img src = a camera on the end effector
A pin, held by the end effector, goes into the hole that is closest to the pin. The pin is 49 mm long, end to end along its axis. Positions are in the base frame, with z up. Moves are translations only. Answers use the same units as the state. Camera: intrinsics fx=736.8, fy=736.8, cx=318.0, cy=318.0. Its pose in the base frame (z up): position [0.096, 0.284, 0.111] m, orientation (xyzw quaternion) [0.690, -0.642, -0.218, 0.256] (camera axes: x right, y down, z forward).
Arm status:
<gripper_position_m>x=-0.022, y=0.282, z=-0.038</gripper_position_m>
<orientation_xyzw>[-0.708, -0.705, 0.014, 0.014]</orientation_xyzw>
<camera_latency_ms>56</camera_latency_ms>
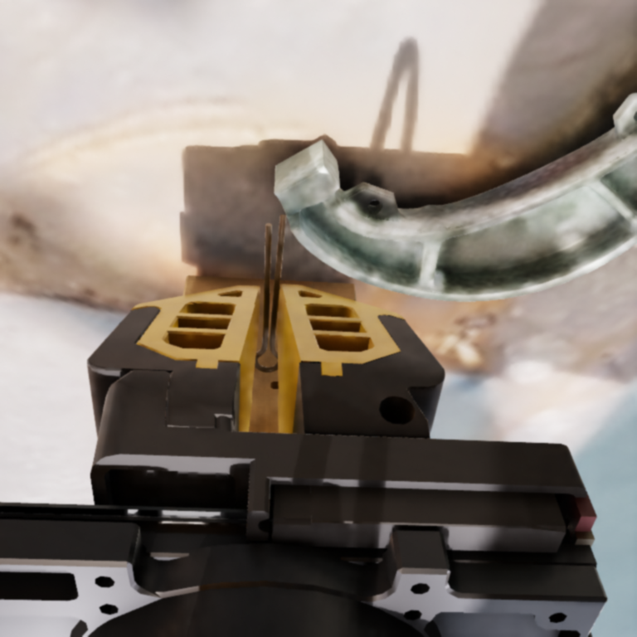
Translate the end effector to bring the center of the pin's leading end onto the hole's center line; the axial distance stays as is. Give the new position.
x=-0.022, y=0.276, z=-0.038
